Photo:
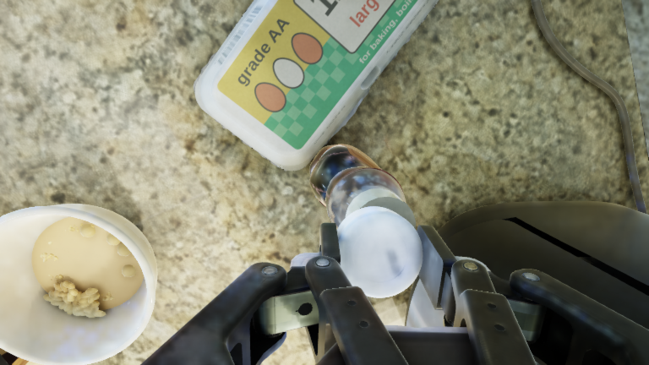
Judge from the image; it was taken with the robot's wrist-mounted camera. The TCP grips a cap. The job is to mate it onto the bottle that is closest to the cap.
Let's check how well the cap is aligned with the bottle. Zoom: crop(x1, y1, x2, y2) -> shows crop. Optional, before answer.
crop(290, 160, 440, 310)
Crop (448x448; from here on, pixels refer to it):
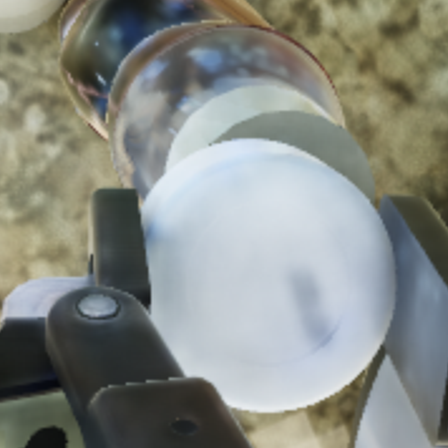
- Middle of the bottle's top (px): [278, 205]
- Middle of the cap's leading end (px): [250, 260]
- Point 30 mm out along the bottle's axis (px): [336, 280]
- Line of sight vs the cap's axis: 13°
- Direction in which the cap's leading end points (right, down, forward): [0.00, 0.01, 1.00]
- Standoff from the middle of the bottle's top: 11 mm
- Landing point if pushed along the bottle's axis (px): [234, 235]
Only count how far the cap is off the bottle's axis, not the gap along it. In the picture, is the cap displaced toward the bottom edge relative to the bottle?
Yes
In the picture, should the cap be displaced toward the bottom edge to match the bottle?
No
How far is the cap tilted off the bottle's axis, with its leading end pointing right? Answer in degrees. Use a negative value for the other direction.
7
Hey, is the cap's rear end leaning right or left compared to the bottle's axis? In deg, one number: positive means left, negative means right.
7
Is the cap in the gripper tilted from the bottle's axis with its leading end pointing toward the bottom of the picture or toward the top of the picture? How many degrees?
Down, 15°
